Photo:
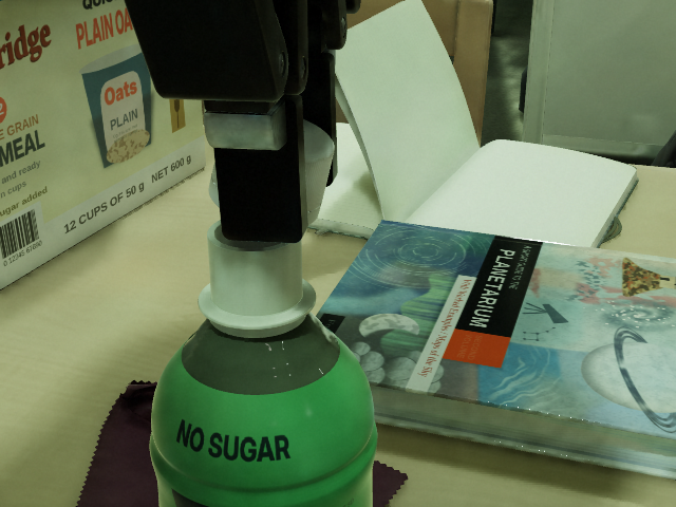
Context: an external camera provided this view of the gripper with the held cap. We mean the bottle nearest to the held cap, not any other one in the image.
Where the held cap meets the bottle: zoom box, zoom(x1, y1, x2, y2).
zoom(160, 120, 380, 340)
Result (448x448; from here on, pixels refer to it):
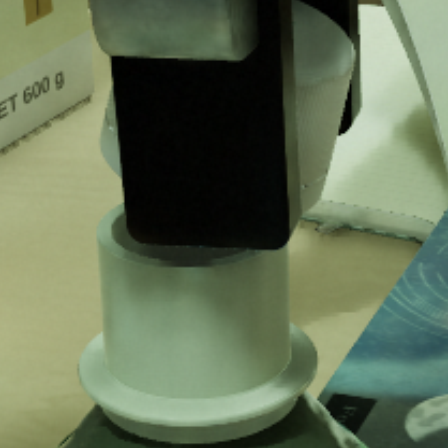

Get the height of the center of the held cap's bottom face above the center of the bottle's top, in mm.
5.1

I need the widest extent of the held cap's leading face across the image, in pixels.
229

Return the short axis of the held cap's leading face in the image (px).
104

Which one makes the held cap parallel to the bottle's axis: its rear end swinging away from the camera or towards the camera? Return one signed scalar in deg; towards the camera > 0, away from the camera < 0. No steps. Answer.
-5

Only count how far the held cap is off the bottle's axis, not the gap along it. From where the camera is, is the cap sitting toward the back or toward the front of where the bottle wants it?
back

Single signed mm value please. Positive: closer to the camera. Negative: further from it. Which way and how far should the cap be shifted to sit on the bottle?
8.2

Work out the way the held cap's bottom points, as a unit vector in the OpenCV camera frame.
[-0.25, 0.84, 0.48]

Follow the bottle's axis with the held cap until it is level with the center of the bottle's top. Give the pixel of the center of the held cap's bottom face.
(213, 198)

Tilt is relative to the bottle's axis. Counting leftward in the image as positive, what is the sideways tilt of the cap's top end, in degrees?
-14°

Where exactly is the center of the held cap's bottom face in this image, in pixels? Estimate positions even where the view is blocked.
(212, 163)

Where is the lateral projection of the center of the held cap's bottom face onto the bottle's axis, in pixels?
(190, 189)
